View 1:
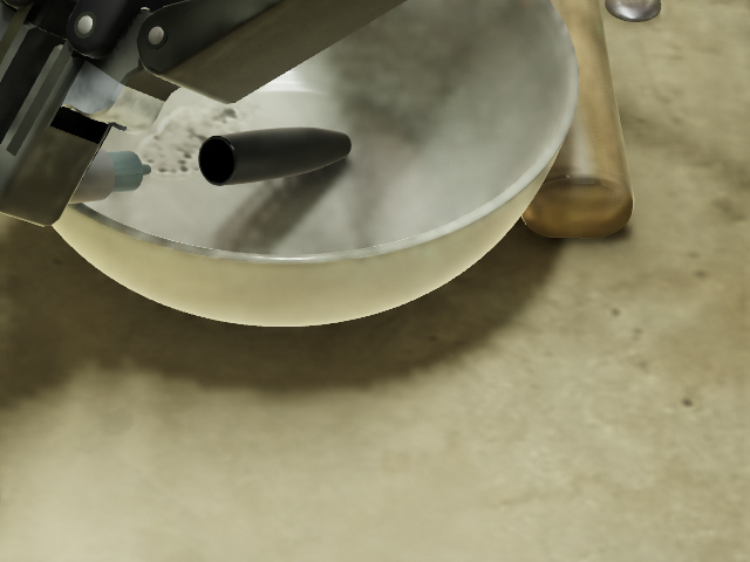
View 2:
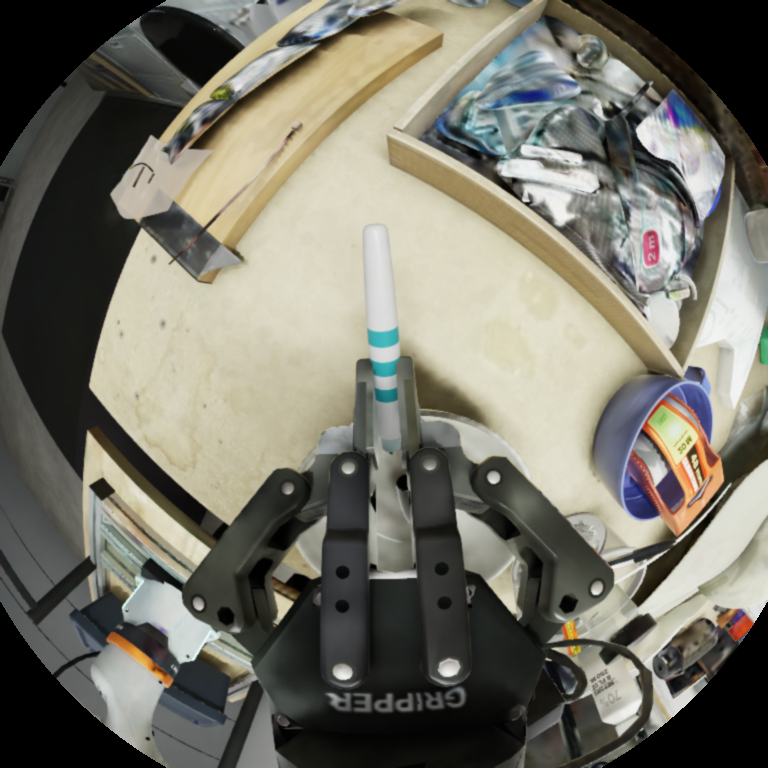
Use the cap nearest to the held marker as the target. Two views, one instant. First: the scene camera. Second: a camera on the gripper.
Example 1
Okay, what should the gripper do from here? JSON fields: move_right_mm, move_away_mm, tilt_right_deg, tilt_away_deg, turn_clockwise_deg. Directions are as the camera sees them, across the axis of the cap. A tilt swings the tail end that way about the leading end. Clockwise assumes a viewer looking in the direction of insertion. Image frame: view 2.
{"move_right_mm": 4.7, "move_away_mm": 2.4, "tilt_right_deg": -5, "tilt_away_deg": 0, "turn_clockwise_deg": 0}
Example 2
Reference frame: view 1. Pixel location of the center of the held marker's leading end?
[149, 169]
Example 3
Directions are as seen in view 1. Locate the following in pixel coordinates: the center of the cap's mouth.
[216, 160]
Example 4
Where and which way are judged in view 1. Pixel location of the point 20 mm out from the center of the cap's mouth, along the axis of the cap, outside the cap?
[162, 168]
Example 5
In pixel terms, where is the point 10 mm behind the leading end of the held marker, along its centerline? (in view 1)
[118, 172]
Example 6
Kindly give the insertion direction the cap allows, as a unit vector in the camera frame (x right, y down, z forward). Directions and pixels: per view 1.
[0.59, -0.12, 0.80]
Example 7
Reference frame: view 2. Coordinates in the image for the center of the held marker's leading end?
[391, 453]
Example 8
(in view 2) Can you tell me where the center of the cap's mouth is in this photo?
[406, 482]
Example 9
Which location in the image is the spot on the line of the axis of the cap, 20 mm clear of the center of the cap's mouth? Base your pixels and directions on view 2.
[402, 461]
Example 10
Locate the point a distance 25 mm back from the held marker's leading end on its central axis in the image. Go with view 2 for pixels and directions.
[389, 416]
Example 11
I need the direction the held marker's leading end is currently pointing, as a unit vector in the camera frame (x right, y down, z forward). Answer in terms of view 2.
[0.07, 0.80, 0.60]
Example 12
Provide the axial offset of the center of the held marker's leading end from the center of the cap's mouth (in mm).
30.4 mm
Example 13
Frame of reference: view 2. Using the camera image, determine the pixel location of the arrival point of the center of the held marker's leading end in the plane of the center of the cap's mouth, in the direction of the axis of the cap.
[399, 487]
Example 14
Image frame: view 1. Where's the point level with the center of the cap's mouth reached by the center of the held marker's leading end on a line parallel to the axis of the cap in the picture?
[233, 158]
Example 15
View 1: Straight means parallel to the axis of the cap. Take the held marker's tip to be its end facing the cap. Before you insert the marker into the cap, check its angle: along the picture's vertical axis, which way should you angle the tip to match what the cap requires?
Up
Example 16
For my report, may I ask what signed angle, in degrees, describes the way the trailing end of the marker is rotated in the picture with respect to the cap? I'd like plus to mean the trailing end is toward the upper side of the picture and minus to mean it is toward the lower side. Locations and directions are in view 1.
+2°
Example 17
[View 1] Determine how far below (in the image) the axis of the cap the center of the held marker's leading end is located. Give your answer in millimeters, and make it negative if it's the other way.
-0.1
